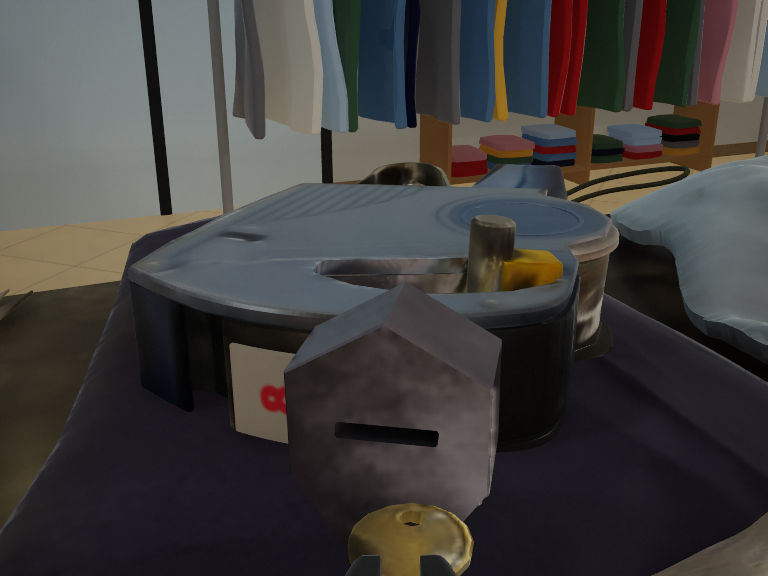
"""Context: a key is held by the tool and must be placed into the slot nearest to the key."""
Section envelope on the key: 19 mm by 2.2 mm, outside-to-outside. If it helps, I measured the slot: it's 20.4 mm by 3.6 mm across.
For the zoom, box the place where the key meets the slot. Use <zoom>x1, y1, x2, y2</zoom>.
<zoom>300, 246, 630, 576</zoom>
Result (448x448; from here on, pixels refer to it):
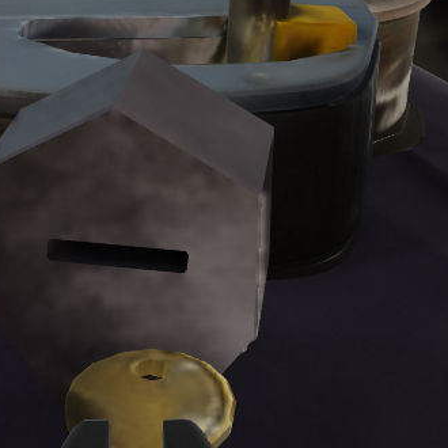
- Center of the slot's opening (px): (116, 255)
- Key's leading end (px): (149, 354)
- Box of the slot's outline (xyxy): [45, 238, 188, 273]
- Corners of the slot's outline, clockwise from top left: (45, 238), (188, 251), (188, 273), (46, 260)
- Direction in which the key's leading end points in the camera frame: [0.05, -0.36, 0.93]
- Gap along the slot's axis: 25 mm
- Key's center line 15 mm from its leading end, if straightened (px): (124, 438)

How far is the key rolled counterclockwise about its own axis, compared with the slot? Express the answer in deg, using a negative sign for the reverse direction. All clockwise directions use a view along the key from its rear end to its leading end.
+1

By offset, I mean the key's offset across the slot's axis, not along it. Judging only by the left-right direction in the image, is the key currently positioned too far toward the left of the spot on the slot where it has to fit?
No

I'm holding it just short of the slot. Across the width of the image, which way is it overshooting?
To the right.

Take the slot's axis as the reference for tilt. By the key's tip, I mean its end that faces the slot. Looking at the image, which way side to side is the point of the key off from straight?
Left

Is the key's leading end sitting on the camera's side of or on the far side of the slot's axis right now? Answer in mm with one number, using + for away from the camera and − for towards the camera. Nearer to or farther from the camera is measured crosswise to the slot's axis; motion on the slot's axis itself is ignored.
-5

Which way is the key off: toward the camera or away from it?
Toward the camera, 5 mm.
